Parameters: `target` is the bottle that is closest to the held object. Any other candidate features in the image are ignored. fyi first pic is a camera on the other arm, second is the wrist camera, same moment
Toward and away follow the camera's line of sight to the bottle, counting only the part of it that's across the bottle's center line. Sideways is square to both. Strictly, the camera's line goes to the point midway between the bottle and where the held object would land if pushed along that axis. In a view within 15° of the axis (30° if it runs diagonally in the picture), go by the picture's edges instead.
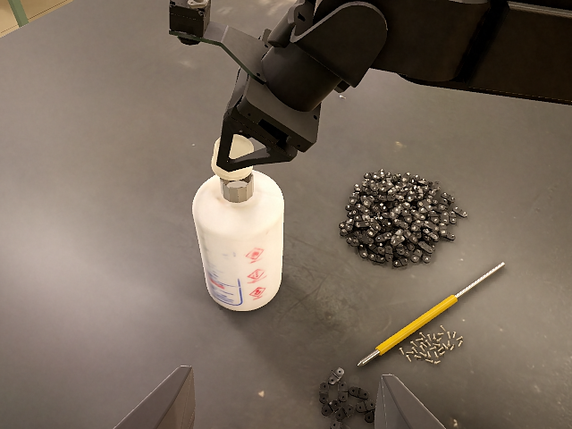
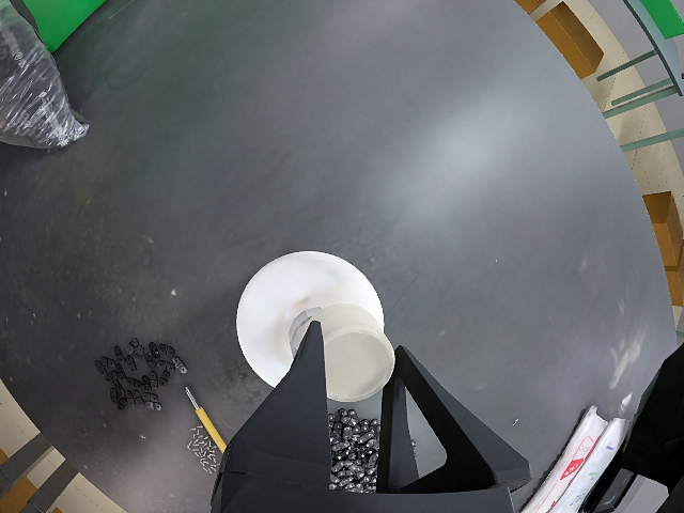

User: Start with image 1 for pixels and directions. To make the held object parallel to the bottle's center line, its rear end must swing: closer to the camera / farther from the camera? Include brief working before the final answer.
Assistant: Leading end at (232, 165)
20 mm back along its center line: (234, 151)
If it were straight, that would be at (230, 150)
The difference has a component of 0.5 px closer to the camera
At about 0.73 px/mm, that's 0.5 / 0.73 = 0.7 mm
Its rear end leans asin(0.7 / 20) = 2° that way, so its leading end points farther from the camera
So: Farther

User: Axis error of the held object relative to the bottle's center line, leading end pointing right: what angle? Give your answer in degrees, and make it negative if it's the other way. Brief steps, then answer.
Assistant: Leading end at (232, 165)
20 mm back along its center line: (234, 151)
If it were straight, that would be at (230, 150)
The difference has a component of 3.1 px right
At about 1.08 px/mm, that's 3.1 / 1.08 = 2.9 mm
Its rear end leans asin(2.9 / 20) = 8° that way, so its leading end points left
So: -8

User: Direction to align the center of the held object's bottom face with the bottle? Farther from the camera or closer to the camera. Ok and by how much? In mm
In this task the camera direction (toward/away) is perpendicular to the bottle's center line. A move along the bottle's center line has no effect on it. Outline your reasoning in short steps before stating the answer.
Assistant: Image 1: leading end at (232, 165), bottle at (236, 176)
Image 2: leading end at (342, 342), bottle at (322, 345)
Let g be the gap along the axis, d the offset away from image 1's camera, and s the offset to the right in image 1
s ≈ -3.6 mm
In image 1 it looks 10.5 mm out along the axis: 0.7 g + 0.72 d = 10.5
In image 2 it looks 9.1 mm across the axis (right is positive): 0.86 d - 0.51 s = 9.1
Solving: g = 6.3 mm, d = 8.4 mm
So: 8.4 mm closer

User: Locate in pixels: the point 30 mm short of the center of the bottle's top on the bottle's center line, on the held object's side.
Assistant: (235, 153)

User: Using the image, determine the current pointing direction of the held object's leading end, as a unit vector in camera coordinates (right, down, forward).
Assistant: [-0.18, 0.62, 0.77]

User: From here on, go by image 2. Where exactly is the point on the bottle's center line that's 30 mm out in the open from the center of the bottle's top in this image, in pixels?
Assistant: (333, 365)

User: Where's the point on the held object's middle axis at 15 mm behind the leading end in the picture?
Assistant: (348, 356)

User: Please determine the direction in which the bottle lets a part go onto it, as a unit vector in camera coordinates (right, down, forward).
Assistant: [-0.20, 0.00, 0.98]

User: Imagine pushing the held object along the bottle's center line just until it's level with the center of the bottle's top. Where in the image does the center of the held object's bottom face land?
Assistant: (340, 339)

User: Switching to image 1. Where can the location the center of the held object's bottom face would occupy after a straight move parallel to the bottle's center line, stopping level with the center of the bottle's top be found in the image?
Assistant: (232, 170)
